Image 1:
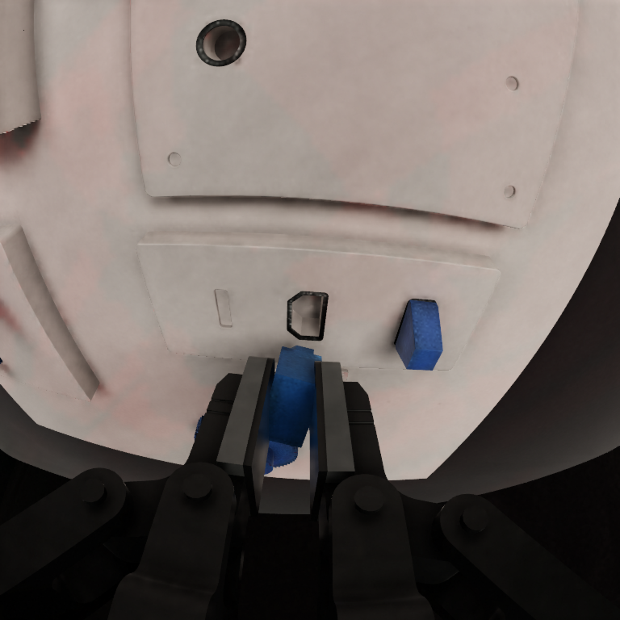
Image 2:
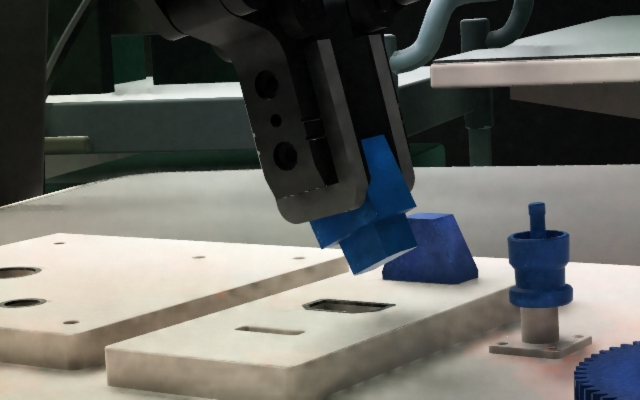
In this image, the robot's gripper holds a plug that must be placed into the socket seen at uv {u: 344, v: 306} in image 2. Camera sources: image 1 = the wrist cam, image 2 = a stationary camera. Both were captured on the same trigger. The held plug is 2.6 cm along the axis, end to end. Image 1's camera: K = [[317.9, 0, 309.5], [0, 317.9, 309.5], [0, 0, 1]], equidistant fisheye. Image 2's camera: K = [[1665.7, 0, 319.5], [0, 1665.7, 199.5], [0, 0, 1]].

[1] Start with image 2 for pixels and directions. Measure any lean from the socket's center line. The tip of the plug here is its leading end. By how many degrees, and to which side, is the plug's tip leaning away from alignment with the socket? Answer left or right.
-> 20 degrees, right

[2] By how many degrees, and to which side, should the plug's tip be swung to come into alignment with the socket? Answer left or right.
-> 20 degrees, left

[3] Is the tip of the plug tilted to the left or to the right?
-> The tip is tilted to the right.

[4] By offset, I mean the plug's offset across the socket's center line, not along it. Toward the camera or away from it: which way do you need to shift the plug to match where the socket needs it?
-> Away

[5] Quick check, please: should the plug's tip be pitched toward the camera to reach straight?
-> No

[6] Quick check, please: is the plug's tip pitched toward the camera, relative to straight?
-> Yes

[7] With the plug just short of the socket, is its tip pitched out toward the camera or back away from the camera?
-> Out toward the camera

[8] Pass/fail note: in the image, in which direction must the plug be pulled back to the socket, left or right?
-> Left

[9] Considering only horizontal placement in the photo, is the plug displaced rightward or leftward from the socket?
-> It's displaced rightward.
